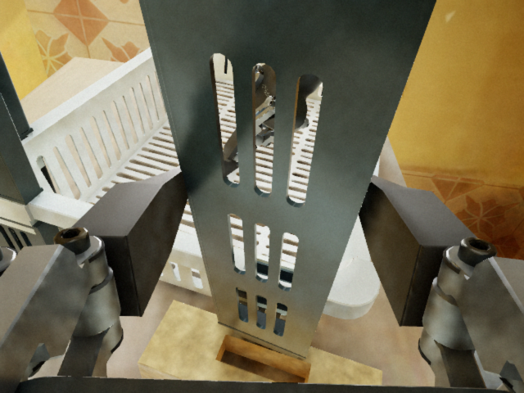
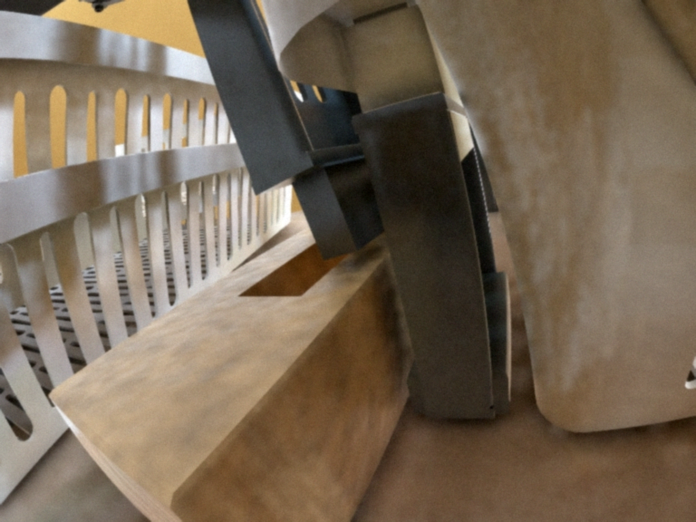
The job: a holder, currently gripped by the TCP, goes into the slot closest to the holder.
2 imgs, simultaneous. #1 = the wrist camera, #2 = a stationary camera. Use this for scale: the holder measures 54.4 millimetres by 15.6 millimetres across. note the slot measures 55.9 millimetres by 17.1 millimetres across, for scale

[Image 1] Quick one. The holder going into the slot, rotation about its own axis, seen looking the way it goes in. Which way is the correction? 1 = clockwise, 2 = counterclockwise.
2

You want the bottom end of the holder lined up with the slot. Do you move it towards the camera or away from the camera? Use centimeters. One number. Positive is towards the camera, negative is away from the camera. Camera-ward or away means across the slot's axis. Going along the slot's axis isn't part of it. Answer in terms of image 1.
1.3

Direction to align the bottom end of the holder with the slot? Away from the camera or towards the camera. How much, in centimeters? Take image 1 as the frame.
1.3 cm towards

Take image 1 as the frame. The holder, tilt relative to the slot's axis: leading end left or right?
Right

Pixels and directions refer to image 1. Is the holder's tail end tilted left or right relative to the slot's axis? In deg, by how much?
3° left

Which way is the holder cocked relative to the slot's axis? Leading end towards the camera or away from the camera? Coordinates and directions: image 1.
Away

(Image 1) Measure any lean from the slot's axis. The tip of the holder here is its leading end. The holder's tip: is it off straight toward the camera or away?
Away, by 11°.

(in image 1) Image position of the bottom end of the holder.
[264, 338]

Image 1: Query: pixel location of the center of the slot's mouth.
[263, 361]

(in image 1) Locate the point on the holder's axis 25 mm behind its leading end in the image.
[265, 324]

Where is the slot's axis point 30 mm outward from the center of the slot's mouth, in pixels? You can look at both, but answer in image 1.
[269, 337]

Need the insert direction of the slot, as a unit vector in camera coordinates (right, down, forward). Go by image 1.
[-0.09, 0.75, 0.66]

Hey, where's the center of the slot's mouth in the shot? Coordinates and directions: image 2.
[328, 248]

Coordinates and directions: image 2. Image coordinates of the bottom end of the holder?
[377, 230]

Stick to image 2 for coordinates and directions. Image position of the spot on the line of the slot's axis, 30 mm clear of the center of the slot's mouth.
[301, 137]

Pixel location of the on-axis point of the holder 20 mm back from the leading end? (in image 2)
[347, 156]

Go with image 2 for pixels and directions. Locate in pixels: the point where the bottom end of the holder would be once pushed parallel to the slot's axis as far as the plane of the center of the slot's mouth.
[379, 240]

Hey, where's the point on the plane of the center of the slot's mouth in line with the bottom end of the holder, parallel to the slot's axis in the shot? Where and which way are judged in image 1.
[264, 340]

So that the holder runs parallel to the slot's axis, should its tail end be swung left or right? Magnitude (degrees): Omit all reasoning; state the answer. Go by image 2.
9° right

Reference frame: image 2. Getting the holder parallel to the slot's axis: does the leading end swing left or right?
Left

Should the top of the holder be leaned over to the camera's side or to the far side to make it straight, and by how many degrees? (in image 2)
To the camera's side, 7 degrees.

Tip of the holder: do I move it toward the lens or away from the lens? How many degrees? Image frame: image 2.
Away from the lens, 7°
